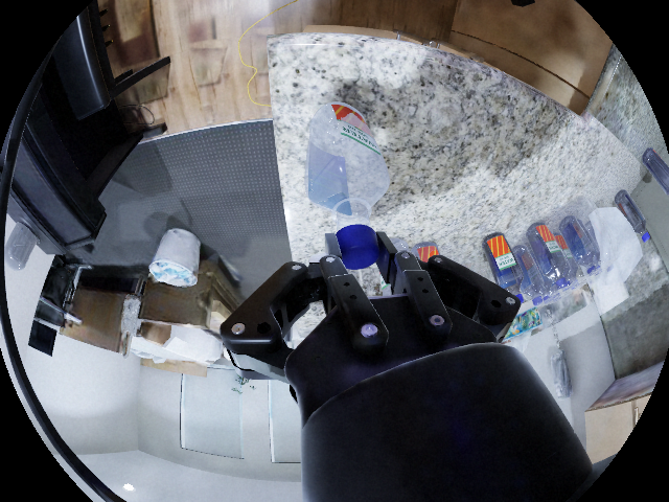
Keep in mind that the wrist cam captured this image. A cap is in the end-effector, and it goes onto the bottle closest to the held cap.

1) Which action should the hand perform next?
Tilt the cap's rear end 4° away from the camera, pivoting on its leading end. Shift the cap 2 mm toward the camera. Then guide it straight on.
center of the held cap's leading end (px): (354, 238)
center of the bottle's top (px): (353, 227)
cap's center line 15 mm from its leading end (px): (357, 255)
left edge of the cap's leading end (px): (333, 241)
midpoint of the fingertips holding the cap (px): (354, 244)
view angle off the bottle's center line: 52°
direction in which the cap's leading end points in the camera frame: [-0.08, -0.79, 0.60]
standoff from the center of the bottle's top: 8 mm
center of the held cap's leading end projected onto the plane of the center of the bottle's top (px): (353, 229)
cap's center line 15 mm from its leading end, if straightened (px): (357, 256)
